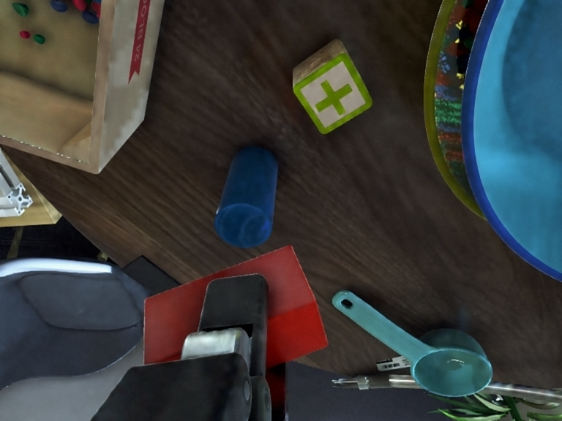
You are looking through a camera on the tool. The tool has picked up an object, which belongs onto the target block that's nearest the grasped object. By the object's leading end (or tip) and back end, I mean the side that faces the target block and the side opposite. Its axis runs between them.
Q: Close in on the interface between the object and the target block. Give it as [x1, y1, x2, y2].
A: [90, 130, 350, 390]
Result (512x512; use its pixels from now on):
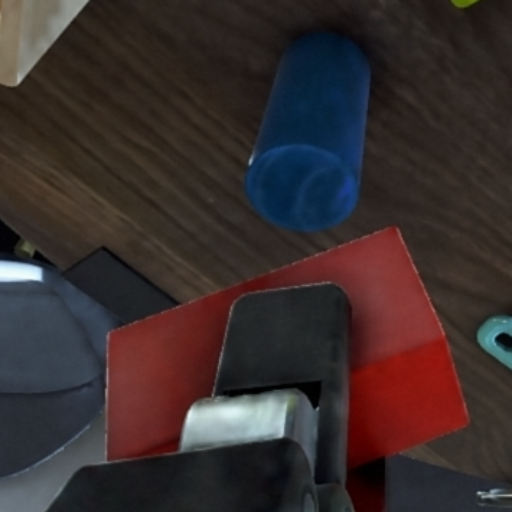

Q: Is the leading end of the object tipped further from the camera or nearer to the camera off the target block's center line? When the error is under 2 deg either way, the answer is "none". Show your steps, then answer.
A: Leading end at (276,321)
10 mm back along its center line: (284,358)
If it were straight, that would be at (269,360)
The difference has a component of 2.3 px nearer to the camera
At about 3.16 px/mm, that's 2.3 / 3.16 = 0.7 mm
Its back end leans asin(0.7 / 10) = 4° that way, so its leading end points further from the camera
Answer: Further

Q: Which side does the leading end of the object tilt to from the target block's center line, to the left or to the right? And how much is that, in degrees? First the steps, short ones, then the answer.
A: Leading end at (276,321)
10 mm back along its center line: (284,358)
If it were straight, that would be at (269,360)
The difference has a component of 14.8 px to the right
At about 5.05 px/mm, that's 14.8 / 5.05 = 2.9 mm
Its back end leans asin(2.9 / 10) = 17° that way, so its leading end points to the left
Answer: Left, 17 deg

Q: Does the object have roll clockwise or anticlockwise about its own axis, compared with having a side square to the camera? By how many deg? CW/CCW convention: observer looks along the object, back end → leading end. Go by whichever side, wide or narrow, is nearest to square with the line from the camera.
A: Anticlockwise, 10 deg
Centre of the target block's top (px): (301,190)
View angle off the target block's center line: 40 deg
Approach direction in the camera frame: [0.04, -0.60, 0.80]
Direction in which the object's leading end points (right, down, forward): [-0.27, -0.57, 0.78]
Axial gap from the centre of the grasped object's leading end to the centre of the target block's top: 43.7 mm
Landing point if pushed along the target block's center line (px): (301,189)
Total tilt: 18 deg
